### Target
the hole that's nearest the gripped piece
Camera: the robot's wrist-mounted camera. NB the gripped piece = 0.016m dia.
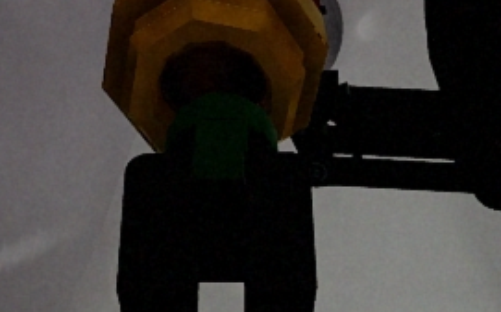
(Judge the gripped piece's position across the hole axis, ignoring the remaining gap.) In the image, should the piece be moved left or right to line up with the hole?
Left
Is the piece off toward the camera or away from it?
away
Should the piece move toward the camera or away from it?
toward
